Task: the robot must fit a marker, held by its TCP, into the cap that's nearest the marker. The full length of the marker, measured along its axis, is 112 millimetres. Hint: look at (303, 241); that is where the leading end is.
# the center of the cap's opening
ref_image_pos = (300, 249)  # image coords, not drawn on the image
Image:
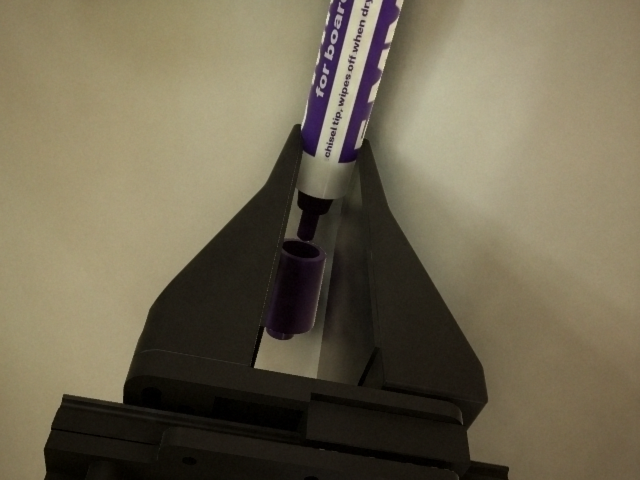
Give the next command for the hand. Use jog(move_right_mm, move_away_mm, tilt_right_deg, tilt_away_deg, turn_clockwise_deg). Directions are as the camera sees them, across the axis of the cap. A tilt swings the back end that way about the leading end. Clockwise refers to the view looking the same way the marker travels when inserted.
jog(-0.3, -3.3, -1, 10, 0)
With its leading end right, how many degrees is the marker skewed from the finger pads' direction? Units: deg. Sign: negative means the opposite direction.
0
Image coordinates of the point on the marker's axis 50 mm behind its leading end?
(346, 77)
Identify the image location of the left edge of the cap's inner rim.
(281, 244)
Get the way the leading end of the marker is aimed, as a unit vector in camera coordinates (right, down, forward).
[-0.23, 0.82, 0.52]
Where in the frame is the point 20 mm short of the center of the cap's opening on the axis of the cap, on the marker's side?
(316, 184)
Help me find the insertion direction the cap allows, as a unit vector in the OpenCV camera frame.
[-0.23, 0.90, 0.37]
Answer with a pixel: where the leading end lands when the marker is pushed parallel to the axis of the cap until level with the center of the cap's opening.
(302, 245)
